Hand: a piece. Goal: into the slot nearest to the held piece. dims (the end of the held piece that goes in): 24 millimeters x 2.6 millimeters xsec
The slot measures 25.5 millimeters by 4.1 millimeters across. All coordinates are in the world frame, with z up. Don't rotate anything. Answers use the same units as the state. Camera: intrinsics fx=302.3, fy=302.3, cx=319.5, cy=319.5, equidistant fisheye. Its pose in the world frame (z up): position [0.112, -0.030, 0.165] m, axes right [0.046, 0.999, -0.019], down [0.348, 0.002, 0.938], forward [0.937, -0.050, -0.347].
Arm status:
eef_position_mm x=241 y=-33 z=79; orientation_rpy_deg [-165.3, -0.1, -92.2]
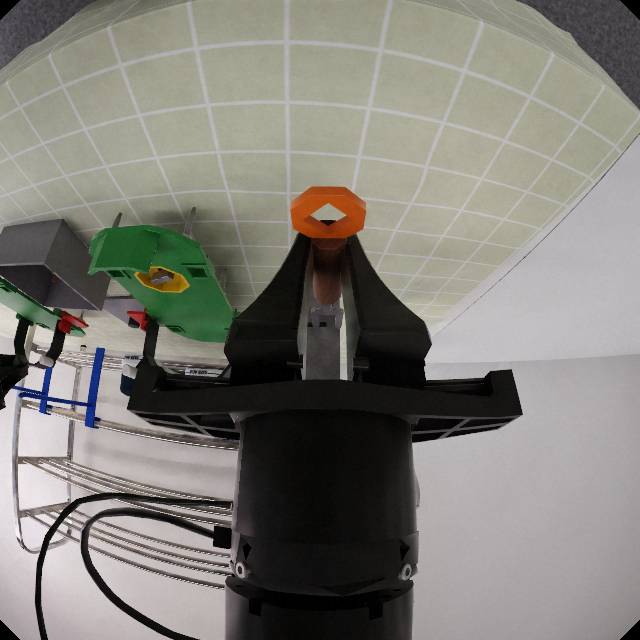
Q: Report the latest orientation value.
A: [-165.3, -0.1, -92.2]
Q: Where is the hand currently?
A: x=241 y=-33 z=79
